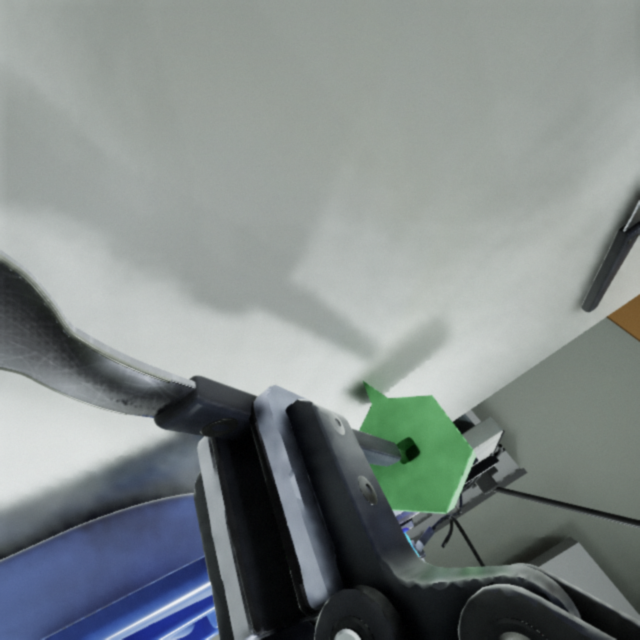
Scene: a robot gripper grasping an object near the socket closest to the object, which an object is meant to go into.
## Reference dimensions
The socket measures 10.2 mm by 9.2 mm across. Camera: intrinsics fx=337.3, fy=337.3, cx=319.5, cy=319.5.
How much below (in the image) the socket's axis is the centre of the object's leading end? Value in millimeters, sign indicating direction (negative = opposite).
2.2

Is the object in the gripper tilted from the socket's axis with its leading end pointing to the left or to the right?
right

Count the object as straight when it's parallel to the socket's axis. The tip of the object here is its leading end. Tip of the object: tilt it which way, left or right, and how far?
7° to the left

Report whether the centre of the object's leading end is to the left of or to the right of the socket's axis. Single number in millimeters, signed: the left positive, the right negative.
5.1

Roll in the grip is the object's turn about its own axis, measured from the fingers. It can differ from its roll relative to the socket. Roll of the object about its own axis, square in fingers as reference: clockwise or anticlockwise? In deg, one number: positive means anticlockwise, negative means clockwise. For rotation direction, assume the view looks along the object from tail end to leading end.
-7

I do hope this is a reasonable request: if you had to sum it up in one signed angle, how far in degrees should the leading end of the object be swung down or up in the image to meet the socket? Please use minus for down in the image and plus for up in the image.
+2°

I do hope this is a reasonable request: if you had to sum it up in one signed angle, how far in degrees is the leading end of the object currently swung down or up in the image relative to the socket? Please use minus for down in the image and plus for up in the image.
-2°

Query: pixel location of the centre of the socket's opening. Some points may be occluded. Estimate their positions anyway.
[406, 450]

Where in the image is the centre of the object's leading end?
[391, 454]

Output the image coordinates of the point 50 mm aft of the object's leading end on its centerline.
[336, 439]

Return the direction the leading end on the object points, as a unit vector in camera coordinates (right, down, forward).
[0.52, 0.40, 0.75]

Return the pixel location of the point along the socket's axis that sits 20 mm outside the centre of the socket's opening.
[396, 446]

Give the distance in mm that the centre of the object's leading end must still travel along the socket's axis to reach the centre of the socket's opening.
Hard to tell from nearly end-on: probably 3 to 21 mm. A look from the side would help.

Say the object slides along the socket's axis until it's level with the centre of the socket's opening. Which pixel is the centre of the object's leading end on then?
[395, 455]

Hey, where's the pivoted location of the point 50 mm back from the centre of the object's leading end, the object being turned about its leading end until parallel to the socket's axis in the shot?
[354, 445]

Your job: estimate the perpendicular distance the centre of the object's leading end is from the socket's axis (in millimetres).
5.6 mm
